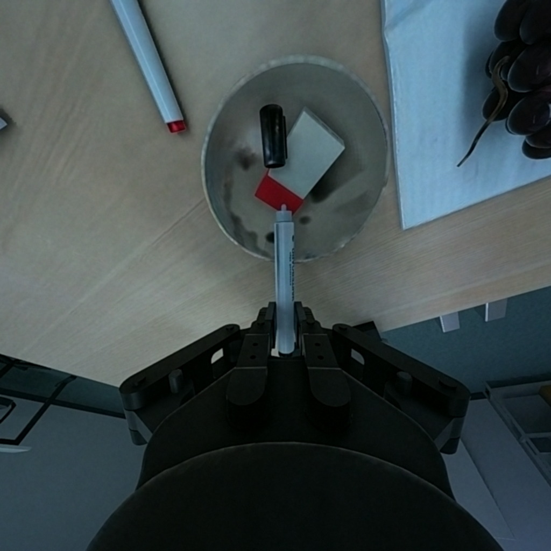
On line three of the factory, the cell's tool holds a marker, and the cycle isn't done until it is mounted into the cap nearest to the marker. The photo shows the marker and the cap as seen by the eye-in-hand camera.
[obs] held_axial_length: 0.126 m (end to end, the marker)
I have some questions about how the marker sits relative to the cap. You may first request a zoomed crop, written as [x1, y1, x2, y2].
[210, 110, 350, 250]
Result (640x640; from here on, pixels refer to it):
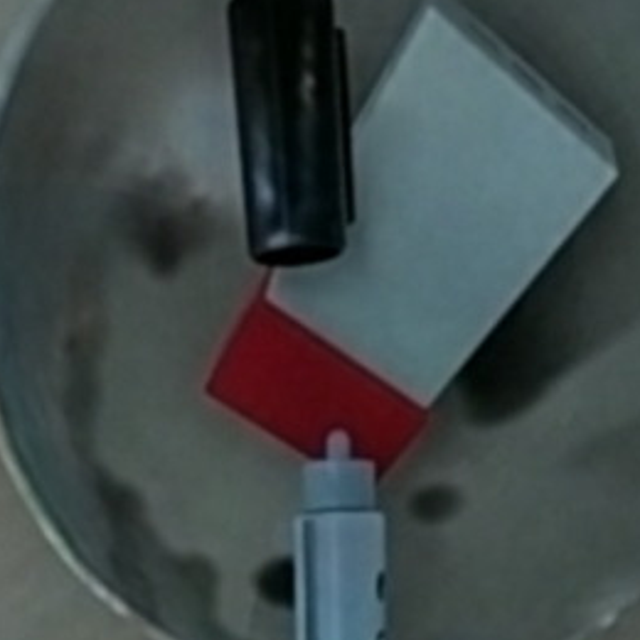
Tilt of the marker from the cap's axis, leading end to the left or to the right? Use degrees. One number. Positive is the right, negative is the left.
+3
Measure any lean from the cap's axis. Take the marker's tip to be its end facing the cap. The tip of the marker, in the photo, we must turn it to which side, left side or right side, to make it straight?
left
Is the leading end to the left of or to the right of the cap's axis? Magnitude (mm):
Right, 4.3 mm
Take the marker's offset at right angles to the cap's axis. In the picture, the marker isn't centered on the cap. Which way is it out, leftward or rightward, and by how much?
Rightward, 4.3 mm
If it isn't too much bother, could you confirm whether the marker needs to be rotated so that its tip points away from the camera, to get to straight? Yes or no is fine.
No
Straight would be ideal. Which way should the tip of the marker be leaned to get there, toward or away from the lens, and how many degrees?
Toward the lens, 7°
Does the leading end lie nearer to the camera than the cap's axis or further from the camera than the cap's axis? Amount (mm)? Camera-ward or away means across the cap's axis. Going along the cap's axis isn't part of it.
Further, 1.8 mm
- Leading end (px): (338, 430)
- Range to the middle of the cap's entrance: 14.6 cm
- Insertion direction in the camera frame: [-0.08, -0.94, -0.33]
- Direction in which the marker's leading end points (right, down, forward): [-0.02, -0.98, -0.22]
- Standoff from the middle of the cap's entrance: 24.8 mm
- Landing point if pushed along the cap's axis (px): (327, 256)
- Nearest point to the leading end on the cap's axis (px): (311, 432)
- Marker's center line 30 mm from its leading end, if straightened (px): (349, 615)
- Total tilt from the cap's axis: 7°
